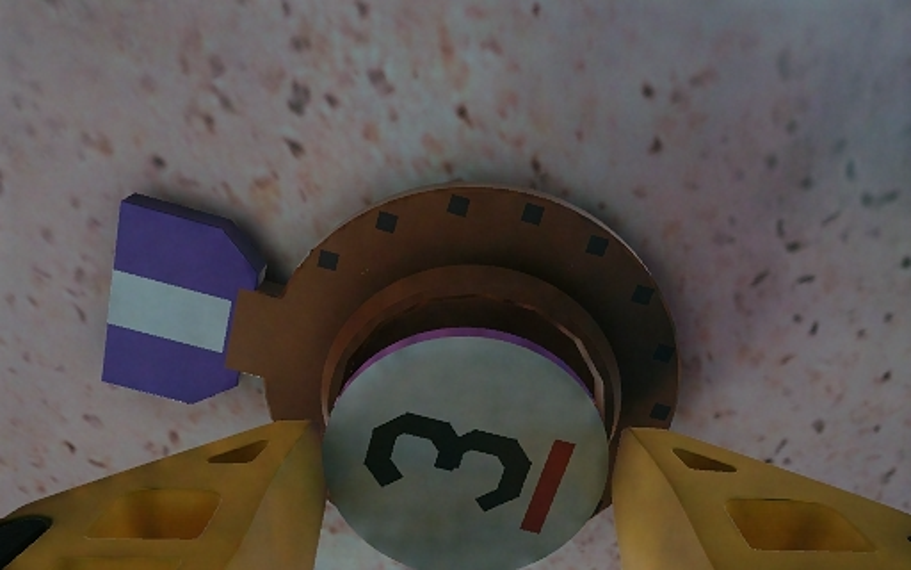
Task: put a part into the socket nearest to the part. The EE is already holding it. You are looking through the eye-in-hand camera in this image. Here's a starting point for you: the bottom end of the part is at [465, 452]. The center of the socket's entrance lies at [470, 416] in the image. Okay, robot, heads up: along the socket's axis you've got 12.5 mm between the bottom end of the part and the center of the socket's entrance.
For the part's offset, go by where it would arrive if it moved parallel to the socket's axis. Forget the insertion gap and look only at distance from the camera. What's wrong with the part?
Too close to the camera.

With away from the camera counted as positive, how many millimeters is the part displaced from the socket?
-2.2 mm

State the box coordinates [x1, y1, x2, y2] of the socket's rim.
[339, 297, 600, 519]

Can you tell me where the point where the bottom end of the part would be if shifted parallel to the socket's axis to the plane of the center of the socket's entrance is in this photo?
[465, 404]

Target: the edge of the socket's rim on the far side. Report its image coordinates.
[470, 520]

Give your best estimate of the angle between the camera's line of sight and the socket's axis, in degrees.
33.4

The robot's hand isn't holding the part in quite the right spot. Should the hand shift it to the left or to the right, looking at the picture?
It should shift it to the right.

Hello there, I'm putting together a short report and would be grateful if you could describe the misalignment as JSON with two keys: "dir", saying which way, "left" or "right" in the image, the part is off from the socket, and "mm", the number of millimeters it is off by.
{"dir": "left", "mm": 0.8}

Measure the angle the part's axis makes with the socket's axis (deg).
1.1
